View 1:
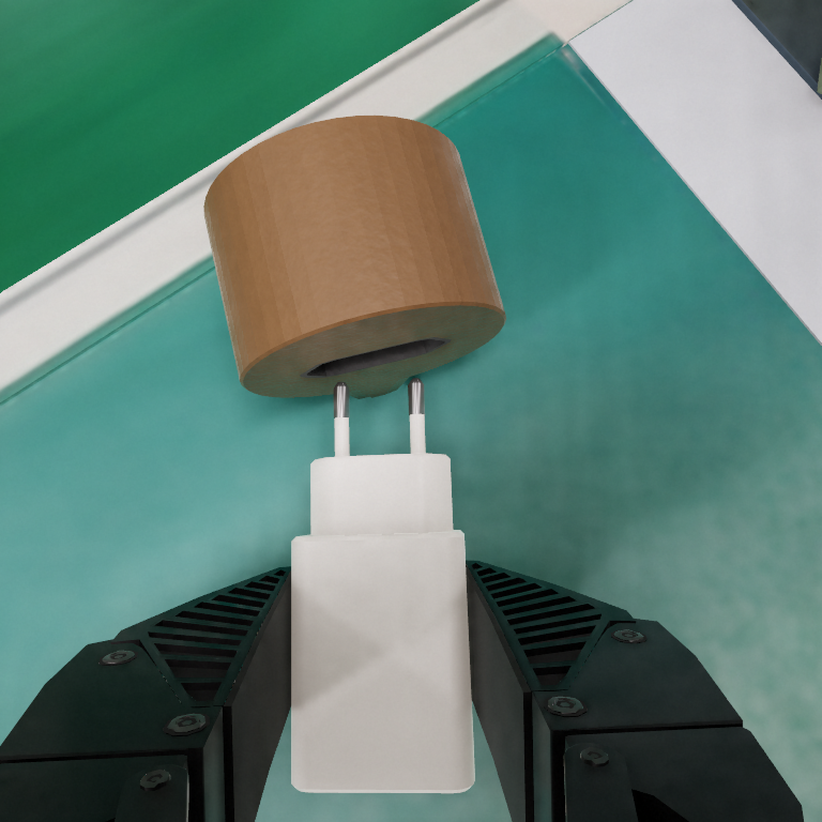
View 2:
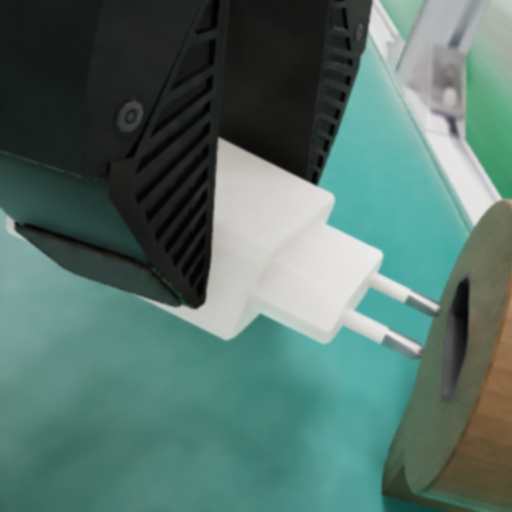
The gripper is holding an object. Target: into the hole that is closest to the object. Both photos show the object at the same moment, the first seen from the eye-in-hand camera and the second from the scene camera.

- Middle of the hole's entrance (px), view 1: [376, 358]
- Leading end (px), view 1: [378, 380]
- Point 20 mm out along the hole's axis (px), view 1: [396, 437]
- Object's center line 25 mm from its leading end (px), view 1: [380, 482]
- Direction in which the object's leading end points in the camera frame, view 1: [-0.03, -0.99, 0.17]
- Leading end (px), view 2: [431, 332]
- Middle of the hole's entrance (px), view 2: [456, 331]
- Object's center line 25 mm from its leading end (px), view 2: [335, 284]
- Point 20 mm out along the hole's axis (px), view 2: [373, 304]
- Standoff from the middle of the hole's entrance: 4.9 mm
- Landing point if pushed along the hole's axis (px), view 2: [451, 338]
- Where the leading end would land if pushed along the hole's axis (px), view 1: [373, 361]
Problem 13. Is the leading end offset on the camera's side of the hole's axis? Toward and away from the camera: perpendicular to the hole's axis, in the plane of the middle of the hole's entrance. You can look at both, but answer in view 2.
No
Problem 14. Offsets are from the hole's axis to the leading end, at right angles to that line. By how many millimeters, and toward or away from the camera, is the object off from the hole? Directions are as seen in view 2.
2.5 mm away from the camera.
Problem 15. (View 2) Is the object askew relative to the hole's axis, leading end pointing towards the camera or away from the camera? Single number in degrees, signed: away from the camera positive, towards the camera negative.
-9.6
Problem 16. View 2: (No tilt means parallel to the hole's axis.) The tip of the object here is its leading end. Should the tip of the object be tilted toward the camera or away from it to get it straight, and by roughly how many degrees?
Away from the camera, 9.6°
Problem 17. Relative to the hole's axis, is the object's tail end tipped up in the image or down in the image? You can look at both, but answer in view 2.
Up
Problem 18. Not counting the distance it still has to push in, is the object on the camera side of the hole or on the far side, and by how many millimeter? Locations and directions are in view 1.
On the far side, 2.9 mm.
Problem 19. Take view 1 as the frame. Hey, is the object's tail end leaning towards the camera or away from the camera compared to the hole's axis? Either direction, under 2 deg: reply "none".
none
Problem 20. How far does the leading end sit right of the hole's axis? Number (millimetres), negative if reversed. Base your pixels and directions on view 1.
-0.9
